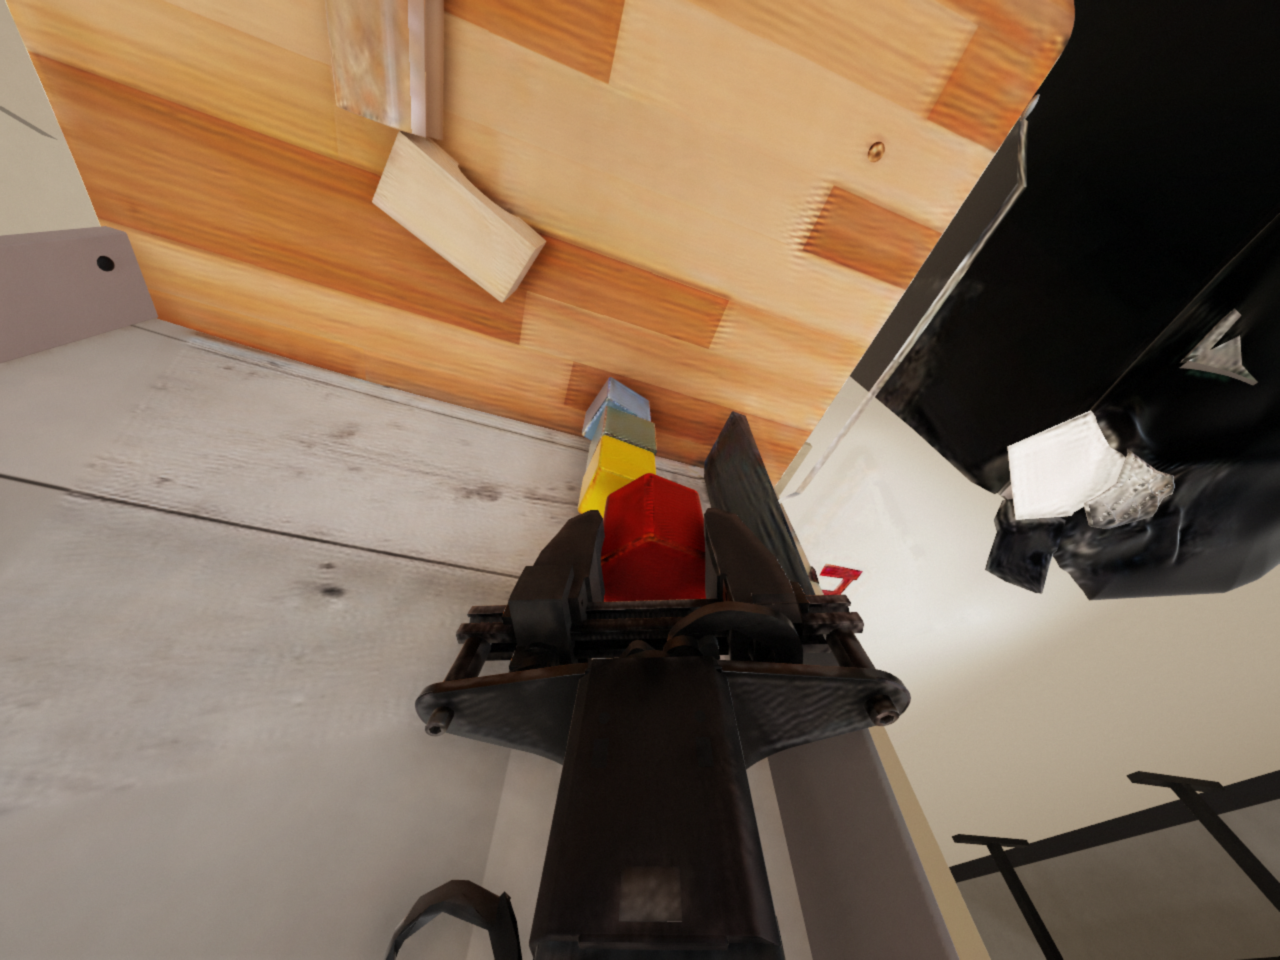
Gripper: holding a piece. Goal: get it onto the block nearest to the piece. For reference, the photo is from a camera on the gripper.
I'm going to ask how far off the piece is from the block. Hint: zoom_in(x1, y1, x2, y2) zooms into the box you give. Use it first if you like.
zoom_in(520, 340, 800, 620)
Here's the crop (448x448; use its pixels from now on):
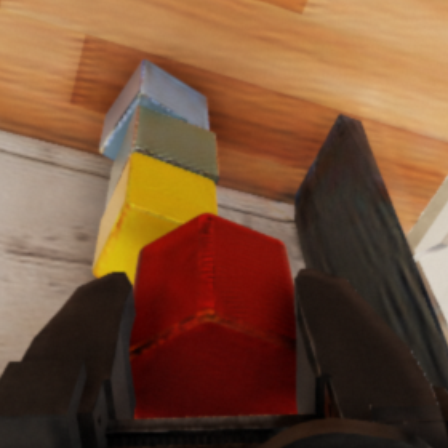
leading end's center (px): (214, 280)
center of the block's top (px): (153, 257)
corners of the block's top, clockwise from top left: (124, 204), (218, 236), (179, 304), (91, 277)
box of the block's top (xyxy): [91, 204, 218, 304]
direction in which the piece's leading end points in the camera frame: [0.02, -0.51, 0.86]
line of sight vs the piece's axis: 36°
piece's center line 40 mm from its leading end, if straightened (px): (221, 406)
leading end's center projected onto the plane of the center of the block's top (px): (211, 239)

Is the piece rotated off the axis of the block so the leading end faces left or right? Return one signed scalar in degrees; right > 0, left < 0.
2

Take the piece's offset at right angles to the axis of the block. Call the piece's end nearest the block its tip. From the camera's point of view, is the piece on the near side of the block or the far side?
The near side.

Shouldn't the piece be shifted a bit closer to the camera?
No

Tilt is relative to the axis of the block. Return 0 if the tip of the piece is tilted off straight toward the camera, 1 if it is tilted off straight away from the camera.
1

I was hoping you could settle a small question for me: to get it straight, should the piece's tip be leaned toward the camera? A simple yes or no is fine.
Yes
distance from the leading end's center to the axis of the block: 18 mm
